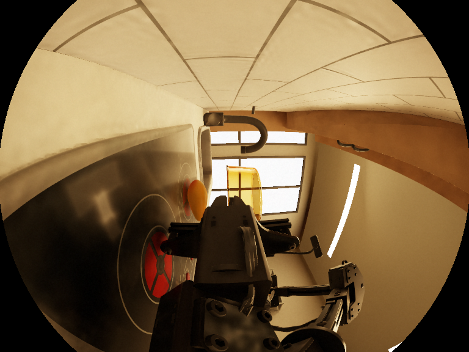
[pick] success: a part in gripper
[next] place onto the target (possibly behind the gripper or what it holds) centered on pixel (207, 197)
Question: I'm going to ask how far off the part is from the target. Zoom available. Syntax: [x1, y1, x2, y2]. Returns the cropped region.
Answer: [190, 150, 290, 250]
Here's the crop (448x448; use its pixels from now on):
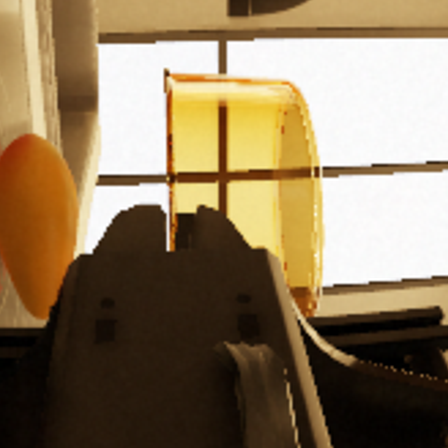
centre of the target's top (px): (76, 211)
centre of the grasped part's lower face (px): (168, 214)
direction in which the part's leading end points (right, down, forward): [-1.00, 0.03, -0.05]
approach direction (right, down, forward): [-1.00, 0.03, -0.05]
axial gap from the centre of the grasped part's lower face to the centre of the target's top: 26.5 mm
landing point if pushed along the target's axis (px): (77, 217)
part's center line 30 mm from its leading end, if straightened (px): (270, 210)
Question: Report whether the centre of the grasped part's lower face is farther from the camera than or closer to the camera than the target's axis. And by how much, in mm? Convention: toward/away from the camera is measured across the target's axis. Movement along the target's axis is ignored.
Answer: Hard to tell from this view: somewhere between 12.0 mm closer and 15.0 mm farther. A closer look or another angle would help.
